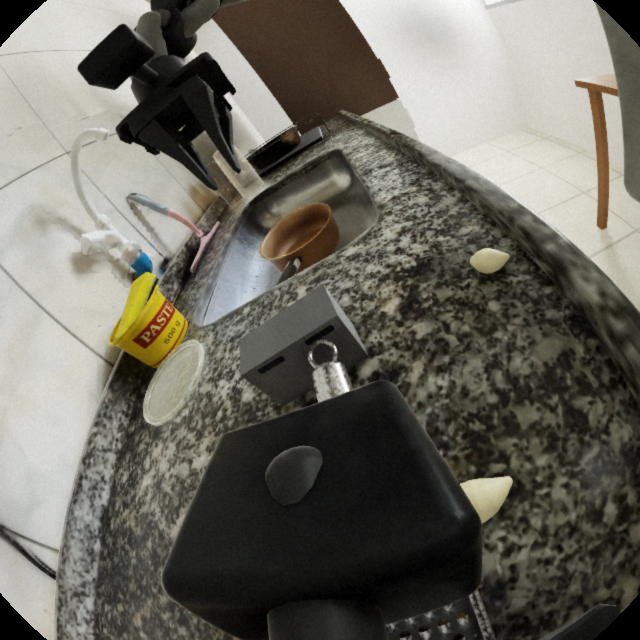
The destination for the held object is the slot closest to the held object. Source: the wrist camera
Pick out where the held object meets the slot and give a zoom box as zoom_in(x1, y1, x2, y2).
zoom_in(260, 300, 360, 400)
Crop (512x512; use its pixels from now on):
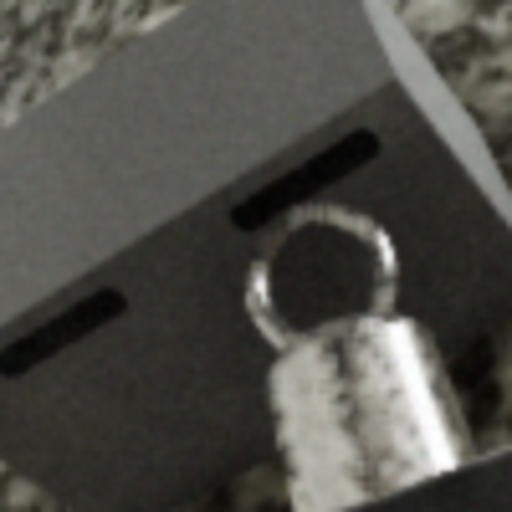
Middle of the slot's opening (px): [305, 181]
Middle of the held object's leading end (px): [297, 206]
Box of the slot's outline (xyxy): [229, 129, 381, 231]
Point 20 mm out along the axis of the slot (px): [342, 289]
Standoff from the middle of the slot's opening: 1.5 mm
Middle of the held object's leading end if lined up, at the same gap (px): [307, 189]
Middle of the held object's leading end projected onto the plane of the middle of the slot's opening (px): [295, 198]
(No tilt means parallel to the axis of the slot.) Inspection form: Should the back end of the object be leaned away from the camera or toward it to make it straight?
The back end should be leaned 6° toward the camera.
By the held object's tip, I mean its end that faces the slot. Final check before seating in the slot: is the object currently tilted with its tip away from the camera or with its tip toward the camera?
It is tilted with its tip 6° toward the camera.
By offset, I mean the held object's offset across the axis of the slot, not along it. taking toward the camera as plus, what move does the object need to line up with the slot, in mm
+2.3 mm
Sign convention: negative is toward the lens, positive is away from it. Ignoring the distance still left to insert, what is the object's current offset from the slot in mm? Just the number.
2.3
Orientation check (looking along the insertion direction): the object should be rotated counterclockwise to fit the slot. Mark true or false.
True
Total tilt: 6°
